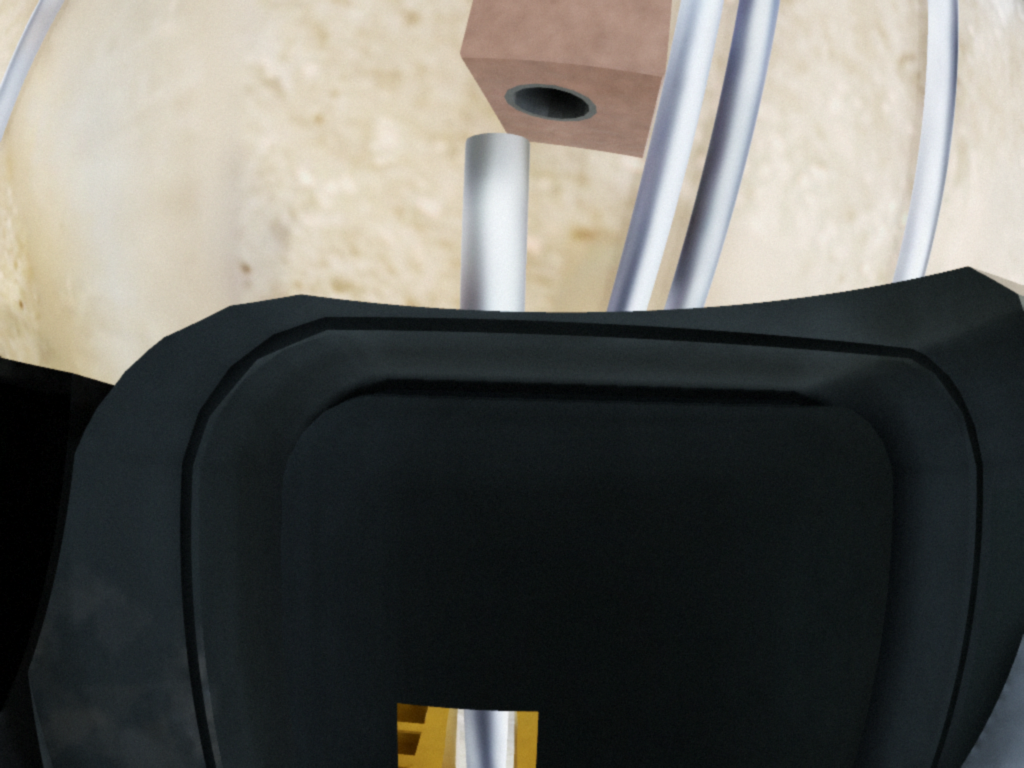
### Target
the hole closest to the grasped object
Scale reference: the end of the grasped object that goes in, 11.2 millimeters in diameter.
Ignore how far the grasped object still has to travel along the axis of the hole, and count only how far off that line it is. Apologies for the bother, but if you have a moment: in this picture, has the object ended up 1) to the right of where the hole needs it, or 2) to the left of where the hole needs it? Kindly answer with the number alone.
2
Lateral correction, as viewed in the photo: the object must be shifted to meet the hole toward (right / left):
Right
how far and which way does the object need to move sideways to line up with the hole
7.9 mm right
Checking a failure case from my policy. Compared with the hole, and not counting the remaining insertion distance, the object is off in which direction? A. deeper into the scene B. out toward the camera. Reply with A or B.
A
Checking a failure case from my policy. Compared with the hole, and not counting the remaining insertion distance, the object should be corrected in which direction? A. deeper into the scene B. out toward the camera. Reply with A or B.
B
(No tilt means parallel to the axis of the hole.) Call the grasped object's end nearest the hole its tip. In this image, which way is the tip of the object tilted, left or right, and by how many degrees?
Left, 7.7 degrees
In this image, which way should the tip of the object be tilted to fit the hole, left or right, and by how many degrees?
Right, 7.7 degrees
